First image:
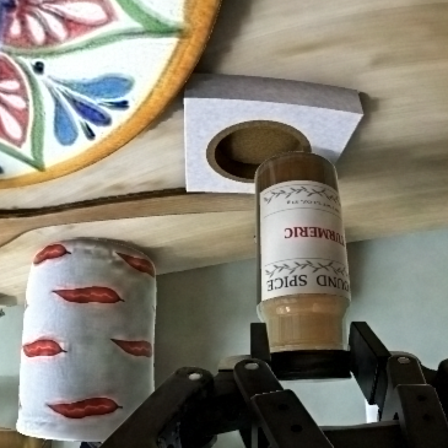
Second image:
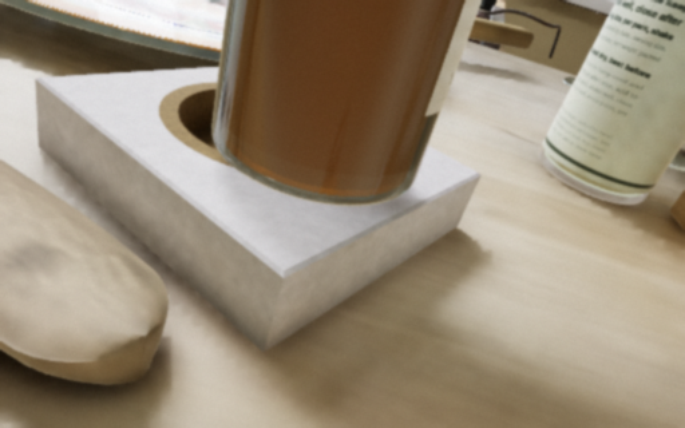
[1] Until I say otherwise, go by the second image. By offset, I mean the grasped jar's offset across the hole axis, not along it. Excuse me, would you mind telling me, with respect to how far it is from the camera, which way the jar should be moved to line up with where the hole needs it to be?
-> Farther from the camera

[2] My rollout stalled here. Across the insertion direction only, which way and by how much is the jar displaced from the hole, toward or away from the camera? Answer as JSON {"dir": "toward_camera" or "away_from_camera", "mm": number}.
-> {"dir": "toward_camera", "mm": 21}

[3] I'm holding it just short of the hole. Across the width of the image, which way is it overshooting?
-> To the right.
